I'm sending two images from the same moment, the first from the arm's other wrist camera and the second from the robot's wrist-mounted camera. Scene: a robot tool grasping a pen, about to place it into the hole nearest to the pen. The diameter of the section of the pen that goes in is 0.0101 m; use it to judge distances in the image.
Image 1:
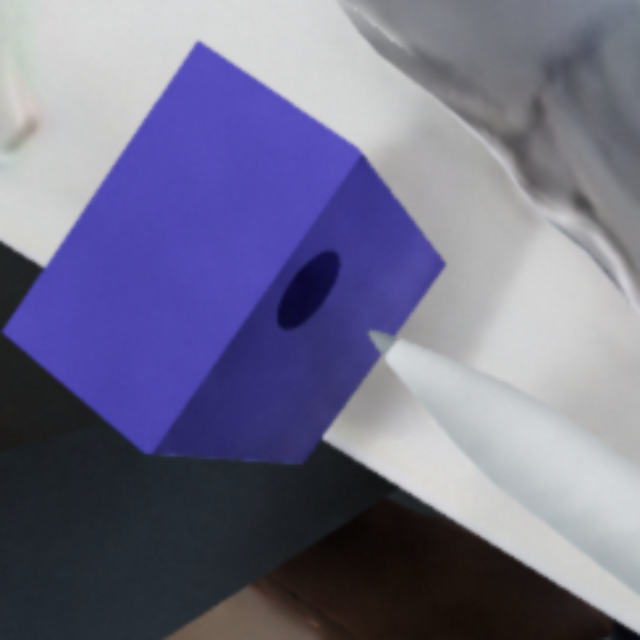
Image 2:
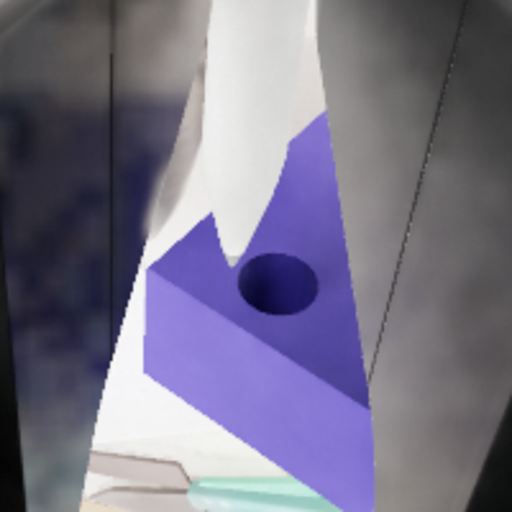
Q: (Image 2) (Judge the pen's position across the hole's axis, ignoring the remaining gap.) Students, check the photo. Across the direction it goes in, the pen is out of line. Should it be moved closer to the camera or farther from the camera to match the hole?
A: Farther
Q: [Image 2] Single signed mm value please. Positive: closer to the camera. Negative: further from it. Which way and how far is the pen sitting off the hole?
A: 9.8
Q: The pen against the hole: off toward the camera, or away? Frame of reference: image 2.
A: toward the camera
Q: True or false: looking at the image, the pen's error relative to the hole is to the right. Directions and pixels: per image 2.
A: False
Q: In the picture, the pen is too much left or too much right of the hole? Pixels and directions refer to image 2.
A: Too much left
